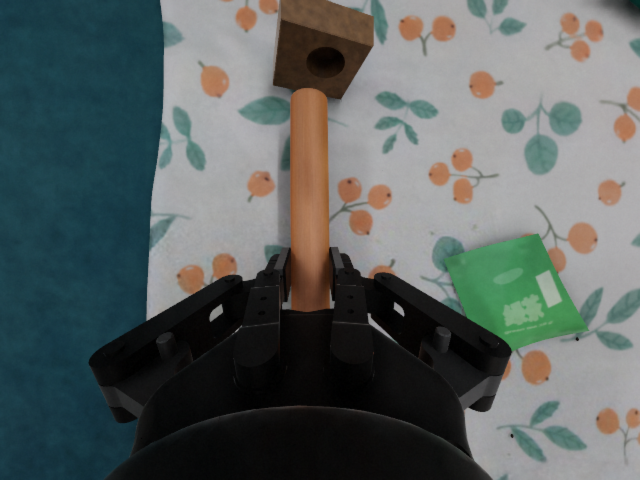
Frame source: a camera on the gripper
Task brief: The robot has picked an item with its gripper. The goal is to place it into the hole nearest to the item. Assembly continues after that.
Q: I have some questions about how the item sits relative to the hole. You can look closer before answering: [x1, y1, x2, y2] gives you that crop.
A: [160, 0, 420, 260]
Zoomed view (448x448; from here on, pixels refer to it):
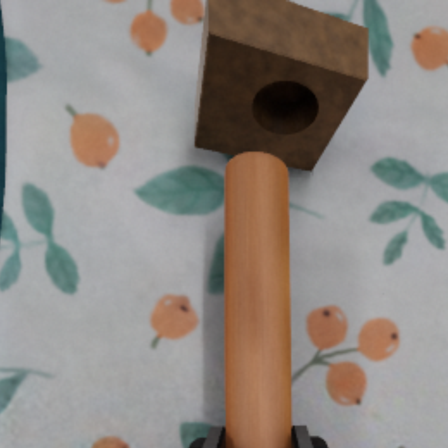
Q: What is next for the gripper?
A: Shift the item 12 mm right and 2 mm closer to the camera. Then push it straight in.
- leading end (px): [256, 171]
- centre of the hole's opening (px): [285, 109]
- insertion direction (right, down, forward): [0.00, -1.00, 0.02]
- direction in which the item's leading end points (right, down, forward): [-0.01, -1.00, 0.01]
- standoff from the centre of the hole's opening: 24 mm
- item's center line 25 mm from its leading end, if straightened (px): [256, 231]
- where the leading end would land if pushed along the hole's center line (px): [257, 113]
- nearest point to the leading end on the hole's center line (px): [285, 168]
